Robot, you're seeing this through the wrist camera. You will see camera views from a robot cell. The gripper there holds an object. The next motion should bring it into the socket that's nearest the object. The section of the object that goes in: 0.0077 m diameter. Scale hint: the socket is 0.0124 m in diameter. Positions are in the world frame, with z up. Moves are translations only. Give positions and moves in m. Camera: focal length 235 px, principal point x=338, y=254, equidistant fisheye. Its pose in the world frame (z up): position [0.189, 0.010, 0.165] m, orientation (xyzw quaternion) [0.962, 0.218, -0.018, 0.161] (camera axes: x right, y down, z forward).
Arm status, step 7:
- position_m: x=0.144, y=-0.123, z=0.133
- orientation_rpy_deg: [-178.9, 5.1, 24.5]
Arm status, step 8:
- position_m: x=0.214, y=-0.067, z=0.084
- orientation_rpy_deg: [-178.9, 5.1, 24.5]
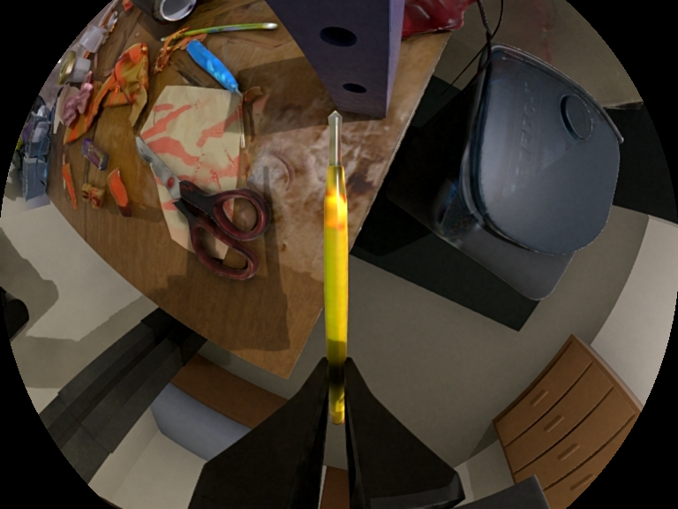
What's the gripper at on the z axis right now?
0.084

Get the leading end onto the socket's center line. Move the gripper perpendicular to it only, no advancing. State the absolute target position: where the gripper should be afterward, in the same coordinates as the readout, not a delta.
x=0.210, y=-0.068, z=0.088
